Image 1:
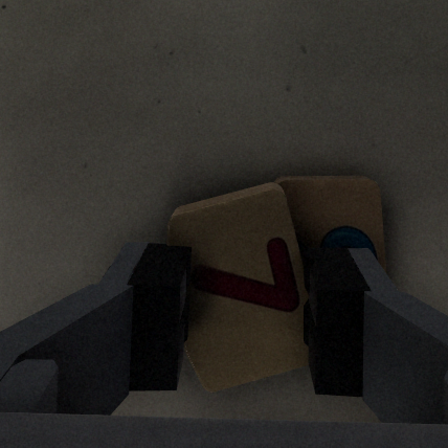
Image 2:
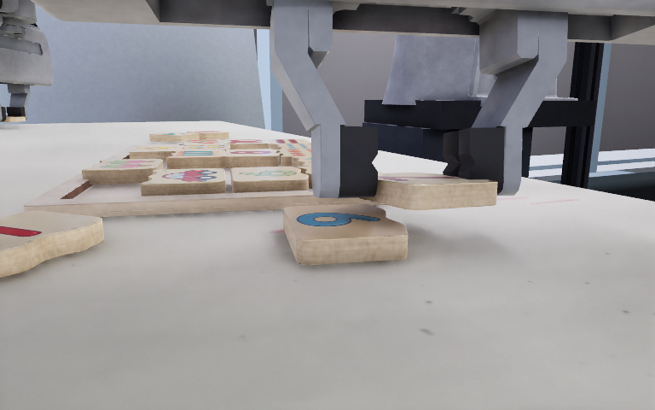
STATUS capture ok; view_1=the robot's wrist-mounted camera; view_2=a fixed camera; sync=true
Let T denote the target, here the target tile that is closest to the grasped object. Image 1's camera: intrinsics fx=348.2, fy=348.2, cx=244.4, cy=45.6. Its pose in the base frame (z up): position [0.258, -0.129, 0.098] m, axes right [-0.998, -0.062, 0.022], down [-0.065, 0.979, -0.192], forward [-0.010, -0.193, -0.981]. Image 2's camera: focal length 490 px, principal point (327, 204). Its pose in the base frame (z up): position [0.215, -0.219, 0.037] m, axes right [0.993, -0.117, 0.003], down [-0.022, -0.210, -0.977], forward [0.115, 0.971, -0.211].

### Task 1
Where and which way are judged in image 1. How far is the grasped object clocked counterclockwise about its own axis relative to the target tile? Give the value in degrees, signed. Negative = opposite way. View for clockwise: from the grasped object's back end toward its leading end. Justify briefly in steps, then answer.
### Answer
Across its leading end, its midline runs from (180, 290) to (300, 257)
Matched to the target tile, that would run from (178, 274) to (302, 273)
So it's rolled about 14° counterclockwise
=> +14

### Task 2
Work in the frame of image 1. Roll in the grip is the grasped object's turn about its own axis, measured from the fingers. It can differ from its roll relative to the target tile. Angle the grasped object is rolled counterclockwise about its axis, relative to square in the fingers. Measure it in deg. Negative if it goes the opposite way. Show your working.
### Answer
Across its leading end, its midline runs from (180, 290) to (300, 257)
Square in the fingers, that would run from (178, 272) to (302, 275)
So it's rolled about 16° counterclockwise
=> +16

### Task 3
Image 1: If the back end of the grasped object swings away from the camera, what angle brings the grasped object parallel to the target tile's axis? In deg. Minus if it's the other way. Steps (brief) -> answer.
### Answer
Leading end at (240, 273)
10 mm back along its center line: (240, 300)
If it were straight, that would be at (241, 296)
The difference has a component of 3.7 px away from the camera
At about 5.57 px/mm, that's 3.7 / 5.57 = 0.7 mm
Its back end leans asin(0.7 / 10) = 4° that way, so its leading end points towards the camera
=> -4

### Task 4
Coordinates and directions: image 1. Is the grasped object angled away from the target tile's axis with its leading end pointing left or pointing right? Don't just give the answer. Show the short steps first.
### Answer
Leading end at (240, 273)
10 mm back along its center line: (240, 300)
If it were straight, that would be at (241, 296)
The difference has a component of 2.2 px left
At about 5.13 px/mm, that's 2.2 / 5.13 = 0.4 mm
Its back end leans asin(0.4 / 10) = 2° that way, so its leading end points right
=> Right
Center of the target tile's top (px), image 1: (328, 257)
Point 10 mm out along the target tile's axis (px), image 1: (340, 276)
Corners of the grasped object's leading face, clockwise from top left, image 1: (162, 210), (280, 179), (321, 339), (198, 374)
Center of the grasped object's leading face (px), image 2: (417, 199)
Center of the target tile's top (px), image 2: (342, 218)
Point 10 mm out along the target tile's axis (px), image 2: (342, 181)
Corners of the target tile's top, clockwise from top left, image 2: (281, 206), (375, 202), (418, 234), (297, 240)
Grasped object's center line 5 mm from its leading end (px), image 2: (418, 180)
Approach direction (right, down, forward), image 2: [0.00, 0.98, 0.21]
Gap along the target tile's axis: 4.2 mm
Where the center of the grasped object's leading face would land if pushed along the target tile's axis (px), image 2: (417, 214)
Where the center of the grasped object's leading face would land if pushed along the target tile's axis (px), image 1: (240, 266)
